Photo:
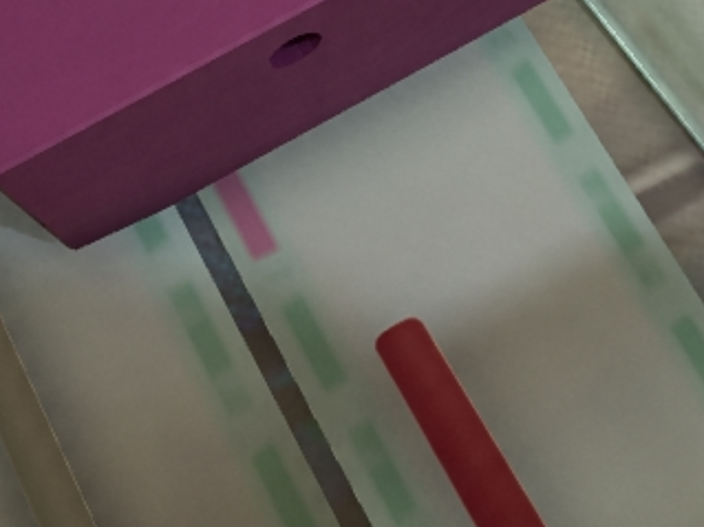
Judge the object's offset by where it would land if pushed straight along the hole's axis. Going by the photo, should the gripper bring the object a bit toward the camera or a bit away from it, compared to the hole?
A bit away from the camera, 2 mm.
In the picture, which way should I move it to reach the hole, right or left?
right
